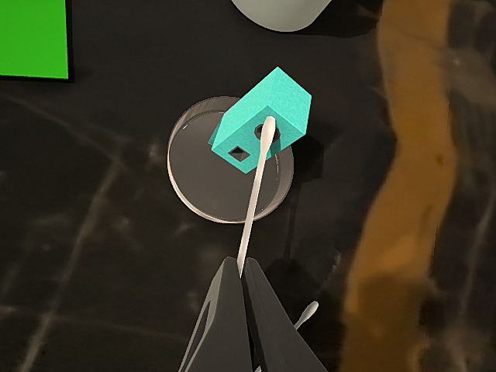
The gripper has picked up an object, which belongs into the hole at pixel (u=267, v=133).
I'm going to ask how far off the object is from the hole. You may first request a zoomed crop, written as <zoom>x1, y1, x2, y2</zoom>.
<zoom>210, 60, 330, 180</zoom>
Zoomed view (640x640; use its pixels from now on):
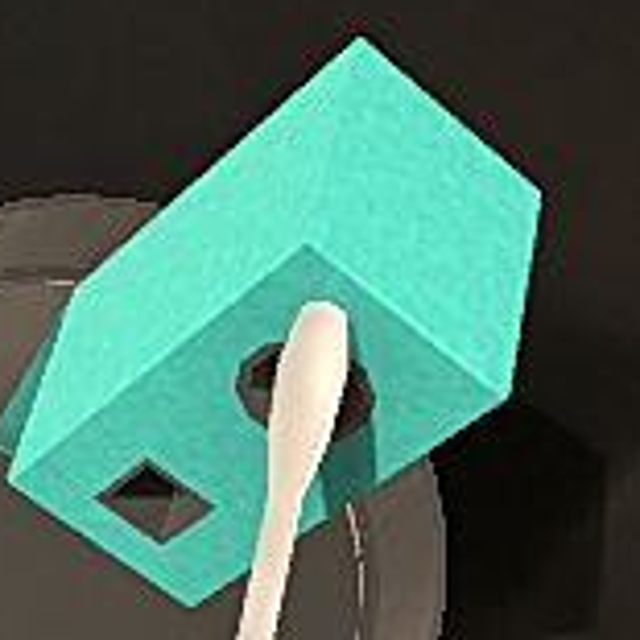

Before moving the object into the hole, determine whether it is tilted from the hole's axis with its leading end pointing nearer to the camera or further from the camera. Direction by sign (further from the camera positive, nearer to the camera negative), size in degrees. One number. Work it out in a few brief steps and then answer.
Leading end at (326, 301)
20 mm back along its center line: (274, 550)
If it were straight, that would be at (277, 503)
The difference has a component of 54.5 px further from the camera
At about 10.01 px/mm, that's 54.5 / 10.01 = 5.4 mm
Its rear end leans asin(5.4 / 20) = 16° that way, so its leading end points nearer to the camera
Answer: -16

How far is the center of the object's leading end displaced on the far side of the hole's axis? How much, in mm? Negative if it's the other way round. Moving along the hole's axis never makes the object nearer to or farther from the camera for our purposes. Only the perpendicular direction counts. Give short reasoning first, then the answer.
Leading end at (326, 301), hole at (305, 393)
Gap along the axis ≈ 0.1 mm
Pushed straight in, it lands at (327, 300)
Its miss has a component of 95.2 px nearer to the camera
Scale that way ≈ 10.07 px/mm
Offset = 95.2 / 10.07 = 9.5 mm
Answer: -9.5

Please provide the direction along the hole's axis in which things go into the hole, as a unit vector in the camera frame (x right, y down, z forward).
[0.20, -0.77, 0.61]

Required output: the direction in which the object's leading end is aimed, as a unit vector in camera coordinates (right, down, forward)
[0.20, -0.91, 0.37]

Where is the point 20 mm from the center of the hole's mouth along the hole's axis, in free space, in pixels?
(256, 592)
